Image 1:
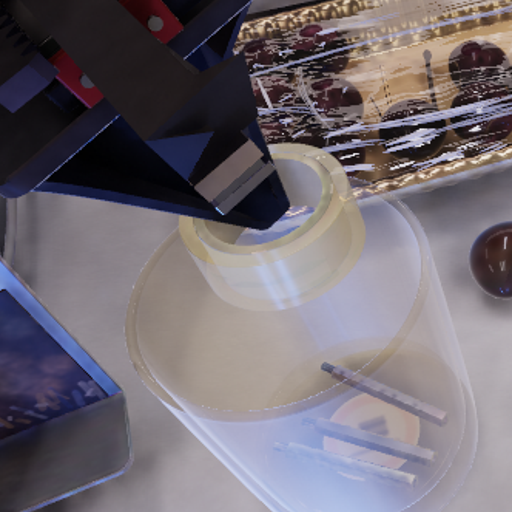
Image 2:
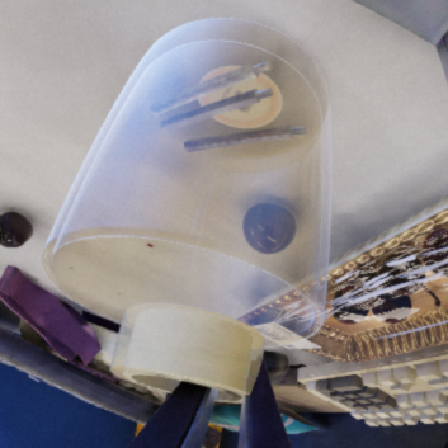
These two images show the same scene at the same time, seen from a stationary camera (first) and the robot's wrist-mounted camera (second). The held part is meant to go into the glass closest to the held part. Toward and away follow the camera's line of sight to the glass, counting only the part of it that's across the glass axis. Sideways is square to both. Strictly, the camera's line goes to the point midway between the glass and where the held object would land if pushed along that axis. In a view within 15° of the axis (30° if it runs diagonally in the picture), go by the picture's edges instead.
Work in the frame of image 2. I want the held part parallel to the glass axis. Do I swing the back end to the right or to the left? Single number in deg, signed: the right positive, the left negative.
-1
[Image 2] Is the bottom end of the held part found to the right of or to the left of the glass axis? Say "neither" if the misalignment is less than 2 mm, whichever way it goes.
right
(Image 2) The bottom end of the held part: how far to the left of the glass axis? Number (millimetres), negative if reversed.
-6
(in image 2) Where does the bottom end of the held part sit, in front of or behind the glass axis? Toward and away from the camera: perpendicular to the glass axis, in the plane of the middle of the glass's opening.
behind
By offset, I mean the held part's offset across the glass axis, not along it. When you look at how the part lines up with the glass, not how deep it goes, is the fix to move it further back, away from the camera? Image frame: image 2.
No
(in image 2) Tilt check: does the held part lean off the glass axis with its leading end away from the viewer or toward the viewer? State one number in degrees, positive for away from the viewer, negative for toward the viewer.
-1
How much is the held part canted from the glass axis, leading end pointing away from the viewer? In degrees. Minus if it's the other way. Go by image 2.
-1
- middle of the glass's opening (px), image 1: (279, 282)
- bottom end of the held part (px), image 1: (286, 247)
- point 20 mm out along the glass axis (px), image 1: (249, 231)
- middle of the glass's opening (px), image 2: (179, 304)
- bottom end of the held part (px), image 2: (194, 329)
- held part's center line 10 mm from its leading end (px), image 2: (186, 363)
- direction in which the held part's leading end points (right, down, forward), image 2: [0.19, -0.93, 0.30]
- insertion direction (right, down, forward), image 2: [0.20, -0.92, 0.32]
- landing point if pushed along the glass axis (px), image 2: (197, 315)
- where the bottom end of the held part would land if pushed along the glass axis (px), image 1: (292, 258)
